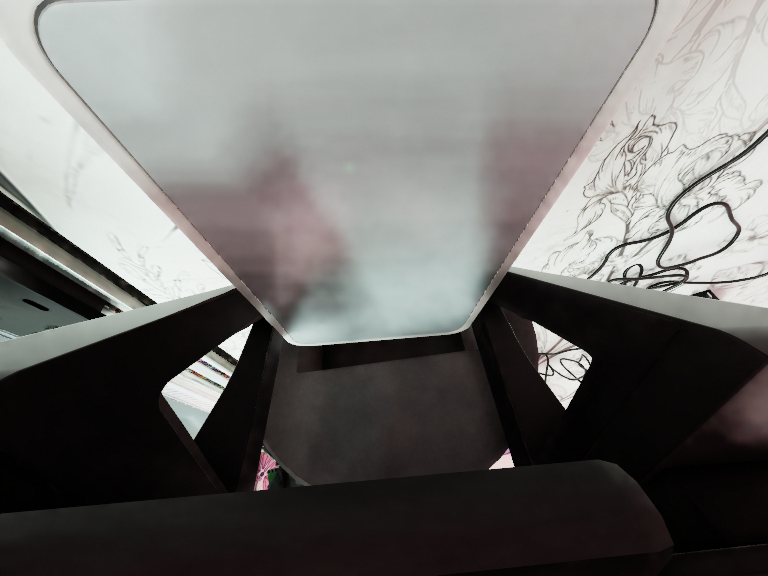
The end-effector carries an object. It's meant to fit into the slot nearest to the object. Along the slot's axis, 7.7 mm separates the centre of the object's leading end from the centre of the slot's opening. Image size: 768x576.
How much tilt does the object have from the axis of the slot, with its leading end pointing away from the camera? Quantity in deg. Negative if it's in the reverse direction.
9
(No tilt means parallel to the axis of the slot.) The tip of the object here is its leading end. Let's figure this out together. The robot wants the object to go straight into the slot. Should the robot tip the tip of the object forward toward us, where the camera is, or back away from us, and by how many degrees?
Forward toward us, 9 degrees.
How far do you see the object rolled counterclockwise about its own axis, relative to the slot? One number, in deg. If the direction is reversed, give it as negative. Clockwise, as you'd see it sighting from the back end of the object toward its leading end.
0
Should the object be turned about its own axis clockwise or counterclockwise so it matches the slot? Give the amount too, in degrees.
0 degrees
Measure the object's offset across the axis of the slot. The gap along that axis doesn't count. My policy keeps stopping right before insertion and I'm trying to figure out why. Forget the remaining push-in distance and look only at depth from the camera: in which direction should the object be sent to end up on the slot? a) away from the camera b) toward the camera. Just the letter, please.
b
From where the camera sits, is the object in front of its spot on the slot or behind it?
behind
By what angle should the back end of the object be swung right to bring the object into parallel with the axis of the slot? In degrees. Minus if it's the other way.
-6
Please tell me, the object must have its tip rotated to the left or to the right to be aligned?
To the right.
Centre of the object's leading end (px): [377, 314]
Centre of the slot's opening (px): [382, 329]
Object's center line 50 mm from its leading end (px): [372, 234]
